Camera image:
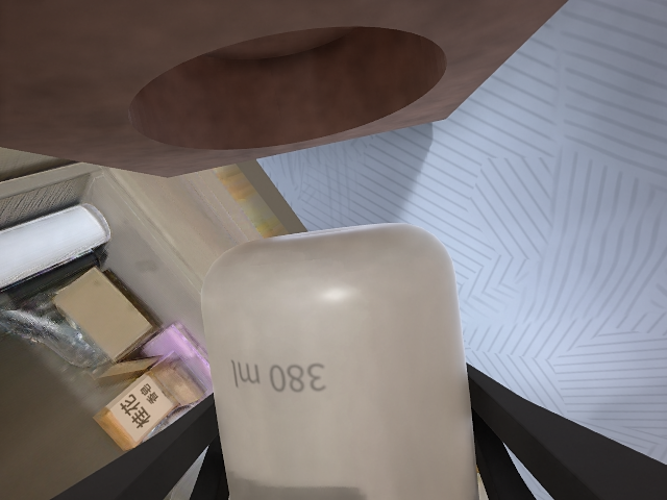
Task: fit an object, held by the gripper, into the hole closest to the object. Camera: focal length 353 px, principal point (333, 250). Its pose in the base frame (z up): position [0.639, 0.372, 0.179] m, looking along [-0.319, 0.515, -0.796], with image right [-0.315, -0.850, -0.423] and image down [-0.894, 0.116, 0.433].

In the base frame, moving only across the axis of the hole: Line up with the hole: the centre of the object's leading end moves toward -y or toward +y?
-y

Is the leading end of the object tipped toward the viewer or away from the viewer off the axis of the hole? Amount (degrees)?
0°

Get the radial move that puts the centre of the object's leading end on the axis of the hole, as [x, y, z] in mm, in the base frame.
[1.9, -3.4, 6.8]

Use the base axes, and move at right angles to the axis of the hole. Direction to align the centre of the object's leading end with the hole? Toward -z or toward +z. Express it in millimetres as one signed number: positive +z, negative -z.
+6.8

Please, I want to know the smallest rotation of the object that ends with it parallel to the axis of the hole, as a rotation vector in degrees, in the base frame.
[1, -2, 3]

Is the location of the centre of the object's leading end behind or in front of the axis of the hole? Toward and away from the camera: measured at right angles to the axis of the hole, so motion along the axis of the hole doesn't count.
behind

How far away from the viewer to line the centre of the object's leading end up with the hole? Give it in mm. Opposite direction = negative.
-7.8

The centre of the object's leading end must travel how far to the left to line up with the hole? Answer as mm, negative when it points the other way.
+0.9

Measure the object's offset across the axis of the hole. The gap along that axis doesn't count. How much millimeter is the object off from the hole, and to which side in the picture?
0.9 mm to the right

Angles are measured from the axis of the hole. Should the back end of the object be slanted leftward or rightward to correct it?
It should be slanted rightward.

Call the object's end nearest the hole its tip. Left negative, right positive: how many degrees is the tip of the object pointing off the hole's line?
4°
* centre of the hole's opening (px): (294, 110)
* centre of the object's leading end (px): (321, 231)
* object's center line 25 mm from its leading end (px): (332, 310)
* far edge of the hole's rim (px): (301, 141)
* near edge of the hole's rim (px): (277, 33)
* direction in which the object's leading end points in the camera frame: [-0.13, -0.99, -0.09]
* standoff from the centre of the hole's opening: 35.0 mm
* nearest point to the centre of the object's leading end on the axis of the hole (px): (319, 233)
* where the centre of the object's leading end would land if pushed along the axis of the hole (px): (299, 117)
